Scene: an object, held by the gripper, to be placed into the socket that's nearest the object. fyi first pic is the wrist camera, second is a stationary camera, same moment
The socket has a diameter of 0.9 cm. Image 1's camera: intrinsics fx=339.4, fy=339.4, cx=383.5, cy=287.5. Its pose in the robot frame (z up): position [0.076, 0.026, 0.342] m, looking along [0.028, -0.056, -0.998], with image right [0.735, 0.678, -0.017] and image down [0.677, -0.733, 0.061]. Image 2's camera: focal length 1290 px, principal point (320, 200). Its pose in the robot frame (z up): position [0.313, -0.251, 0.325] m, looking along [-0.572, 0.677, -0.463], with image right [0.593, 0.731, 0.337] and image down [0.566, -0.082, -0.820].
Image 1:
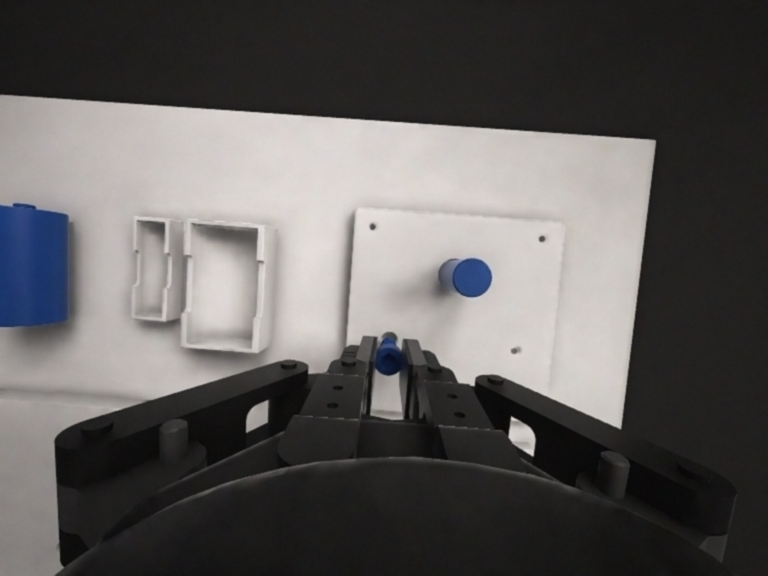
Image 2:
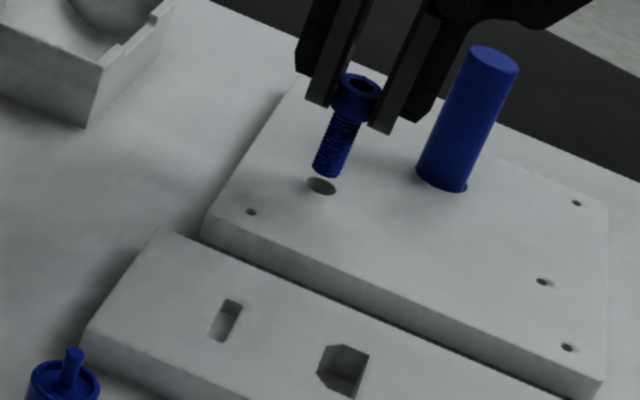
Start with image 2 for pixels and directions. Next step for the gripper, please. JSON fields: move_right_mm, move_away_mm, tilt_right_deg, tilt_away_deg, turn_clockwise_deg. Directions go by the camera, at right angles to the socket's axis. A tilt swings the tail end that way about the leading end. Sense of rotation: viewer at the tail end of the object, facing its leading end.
{"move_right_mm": 0.4, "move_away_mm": 1.6, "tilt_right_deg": -1, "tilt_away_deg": 2, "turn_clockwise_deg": 0}
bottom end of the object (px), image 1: (388, 345)
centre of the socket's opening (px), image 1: (389, 340)
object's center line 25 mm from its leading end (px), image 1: (388, 359)
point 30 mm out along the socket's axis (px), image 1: (389, 354)
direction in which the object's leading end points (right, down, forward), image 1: [0.01, -0.09, 1.00]
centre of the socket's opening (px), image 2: (320, 185)
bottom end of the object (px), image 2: (325, 170)
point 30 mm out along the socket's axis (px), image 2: (357, 94)
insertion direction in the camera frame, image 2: [-0.34, 0.82, 0.46]
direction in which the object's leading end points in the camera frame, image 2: [-0.34, 0.80, 0.49]
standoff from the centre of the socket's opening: 6 mm
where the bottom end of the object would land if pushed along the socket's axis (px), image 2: (318, 187)
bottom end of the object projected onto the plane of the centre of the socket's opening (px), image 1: (388, 343)
